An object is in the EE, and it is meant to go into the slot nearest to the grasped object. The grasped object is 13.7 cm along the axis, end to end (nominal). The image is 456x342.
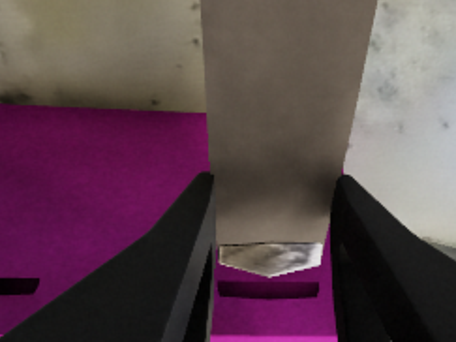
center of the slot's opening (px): (268, 290)
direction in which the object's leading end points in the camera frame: [-0.09, 0.51, 0.86]
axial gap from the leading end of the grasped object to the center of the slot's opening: 14.0 mm
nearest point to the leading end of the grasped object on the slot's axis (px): (271, 264)
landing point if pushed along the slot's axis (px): (266, 299)
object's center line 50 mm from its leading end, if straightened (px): (283, 141)

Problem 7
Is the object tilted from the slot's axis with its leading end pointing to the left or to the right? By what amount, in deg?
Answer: right, 1 degree

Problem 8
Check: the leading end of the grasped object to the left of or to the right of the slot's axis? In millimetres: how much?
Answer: left, 0.3 mm

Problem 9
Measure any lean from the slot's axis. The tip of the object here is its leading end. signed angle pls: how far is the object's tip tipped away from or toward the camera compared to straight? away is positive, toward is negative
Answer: +3°

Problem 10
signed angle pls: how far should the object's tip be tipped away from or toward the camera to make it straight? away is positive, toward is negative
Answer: -3°

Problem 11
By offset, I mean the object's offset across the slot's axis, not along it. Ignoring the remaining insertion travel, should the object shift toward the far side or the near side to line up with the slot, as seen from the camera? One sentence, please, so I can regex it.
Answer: It should shift toward the far side.

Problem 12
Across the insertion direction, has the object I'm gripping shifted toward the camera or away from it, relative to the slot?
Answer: It has shifted toward the camera.
